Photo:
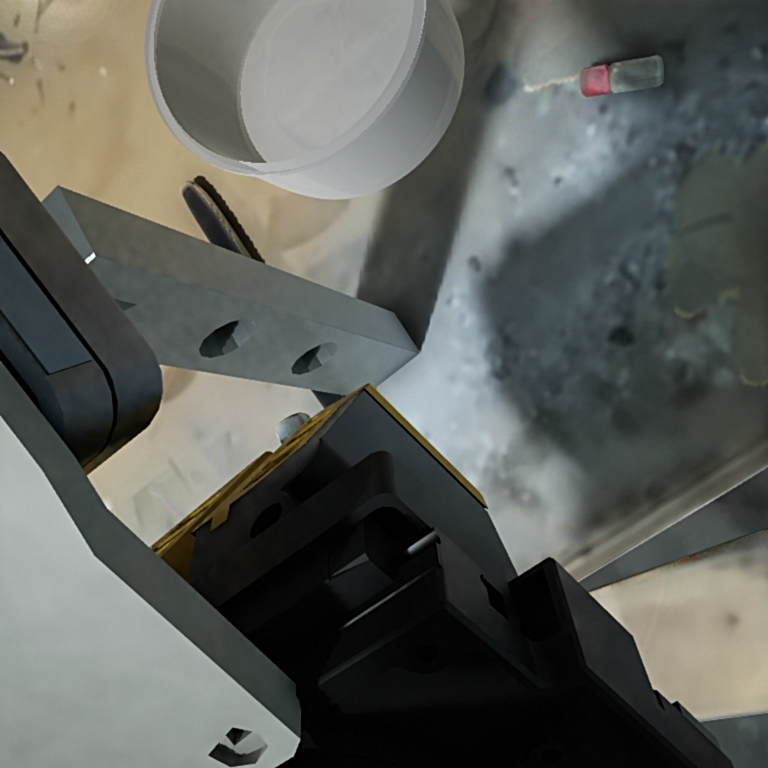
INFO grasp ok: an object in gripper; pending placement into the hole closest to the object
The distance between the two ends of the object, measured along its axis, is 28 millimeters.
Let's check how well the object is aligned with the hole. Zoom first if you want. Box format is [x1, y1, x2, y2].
[130, 260, 360, 490]
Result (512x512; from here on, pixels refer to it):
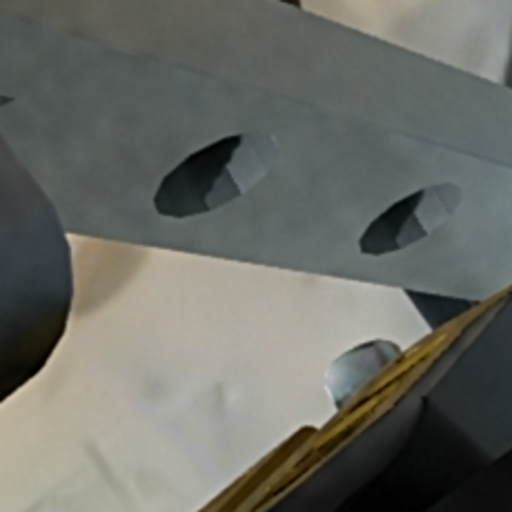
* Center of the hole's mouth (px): (217, 175)
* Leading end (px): (357, 358)
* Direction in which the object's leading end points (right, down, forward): [-0.48, -0.82, 0.33]
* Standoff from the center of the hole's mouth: 25.0 mm
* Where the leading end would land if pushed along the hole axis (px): (241, 158)
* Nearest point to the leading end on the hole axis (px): (331, 375)

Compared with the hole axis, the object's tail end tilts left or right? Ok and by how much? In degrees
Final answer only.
Left, 2°

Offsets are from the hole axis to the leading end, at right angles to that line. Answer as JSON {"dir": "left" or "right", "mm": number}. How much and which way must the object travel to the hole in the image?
{"dir": "left", "mm": 3.0}

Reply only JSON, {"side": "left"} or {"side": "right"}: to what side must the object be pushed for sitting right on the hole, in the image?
{"side": "left"}
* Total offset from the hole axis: 3.1 mm
